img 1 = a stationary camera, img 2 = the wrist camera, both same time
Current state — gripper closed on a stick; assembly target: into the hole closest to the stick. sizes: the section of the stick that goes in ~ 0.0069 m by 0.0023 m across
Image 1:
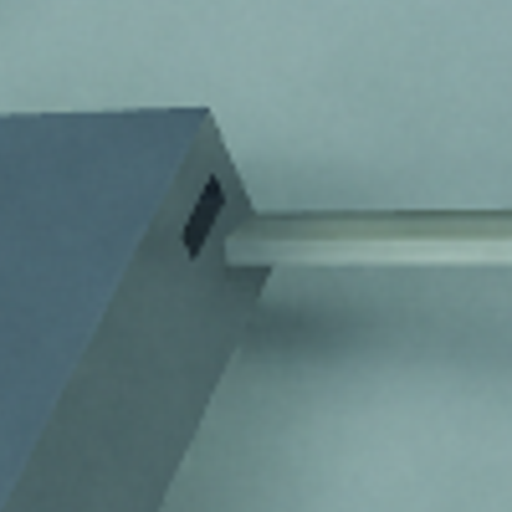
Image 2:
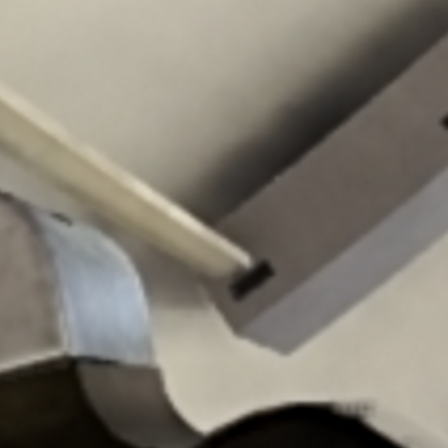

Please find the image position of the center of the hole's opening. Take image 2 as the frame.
[251, 280]

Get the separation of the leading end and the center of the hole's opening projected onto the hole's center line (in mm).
2 mm

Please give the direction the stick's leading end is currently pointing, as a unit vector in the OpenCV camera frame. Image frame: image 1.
[-0.85, -0.01, 0.53]

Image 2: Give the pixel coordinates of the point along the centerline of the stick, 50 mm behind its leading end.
[141, 207]

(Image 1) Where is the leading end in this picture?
[241, 238]

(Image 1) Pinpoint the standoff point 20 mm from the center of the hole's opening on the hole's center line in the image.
[426, 212]

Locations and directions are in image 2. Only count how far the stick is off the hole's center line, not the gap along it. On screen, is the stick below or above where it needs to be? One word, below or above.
above

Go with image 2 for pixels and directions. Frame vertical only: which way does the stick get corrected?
Toward the bottom

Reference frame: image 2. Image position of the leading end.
[231, 266]

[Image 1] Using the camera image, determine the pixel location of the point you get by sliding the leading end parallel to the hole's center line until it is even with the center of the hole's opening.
[222, 238]

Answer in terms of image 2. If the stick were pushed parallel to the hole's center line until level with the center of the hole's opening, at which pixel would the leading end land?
[233, 268]

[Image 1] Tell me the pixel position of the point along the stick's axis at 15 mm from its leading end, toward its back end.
[406, 238]

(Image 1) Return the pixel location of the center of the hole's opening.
[203, 216]

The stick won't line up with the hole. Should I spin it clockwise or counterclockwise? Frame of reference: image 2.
Spin it 21° counterclockwise.

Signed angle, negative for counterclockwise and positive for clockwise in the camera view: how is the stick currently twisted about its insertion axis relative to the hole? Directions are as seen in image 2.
21°

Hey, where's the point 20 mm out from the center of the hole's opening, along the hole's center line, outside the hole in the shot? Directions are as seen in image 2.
[221, 263]

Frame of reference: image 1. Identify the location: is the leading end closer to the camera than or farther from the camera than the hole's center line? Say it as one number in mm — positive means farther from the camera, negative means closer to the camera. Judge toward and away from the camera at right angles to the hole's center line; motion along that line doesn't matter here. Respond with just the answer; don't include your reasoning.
3

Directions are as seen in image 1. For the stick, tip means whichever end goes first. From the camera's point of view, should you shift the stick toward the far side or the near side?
The near side

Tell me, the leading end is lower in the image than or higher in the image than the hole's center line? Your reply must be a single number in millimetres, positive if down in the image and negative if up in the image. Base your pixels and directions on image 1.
2

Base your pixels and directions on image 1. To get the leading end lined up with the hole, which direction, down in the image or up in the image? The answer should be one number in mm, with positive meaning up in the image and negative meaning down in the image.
2
